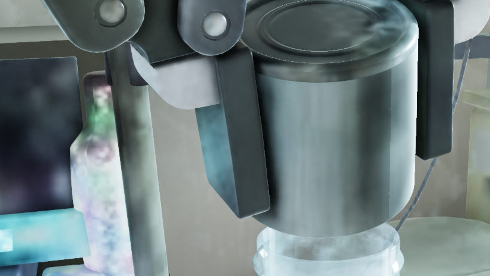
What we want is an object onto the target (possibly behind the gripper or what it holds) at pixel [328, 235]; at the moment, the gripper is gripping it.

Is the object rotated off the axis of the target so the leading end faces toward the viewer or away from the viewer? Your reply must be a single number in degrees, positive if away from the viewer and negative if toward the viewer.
20

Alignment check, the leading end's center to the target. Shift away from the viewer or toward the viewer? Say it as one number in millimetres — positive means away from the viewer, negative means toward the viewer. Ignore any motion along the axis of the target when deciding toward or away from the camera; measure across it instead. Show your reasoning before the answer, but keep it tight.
Leading end at (324, 181), target at (328, 235)
Gap along the axis ≈ 12.8 mm
Pushed straight on, it lands at (324, 231)
Its miss has a component of 3.6 px away from the viewer
Scale that way ≈ 1.44 px/mm
Offset = 3.6 / 1.44 = 2.5 mm
Answer: -2.5

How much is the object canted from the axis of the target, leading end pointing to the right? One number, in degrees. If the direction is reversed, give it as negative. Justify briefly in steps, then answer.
Leading end at (324, 181)
30 mm back along its center line: (322, 71)
If it were straight, that would be at (323, 55)
The difference has a component of 1.0 px to the left
At about 4.48 px/mm, that's 1.0 / 4.48 = 0.2 mm
Its tail end leans asin(0.2 / 30) = 0° that way
Answer: 0
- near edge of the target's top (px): (328, 263)
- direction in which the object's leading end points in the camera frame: [0.02, 0.79, 0.62]
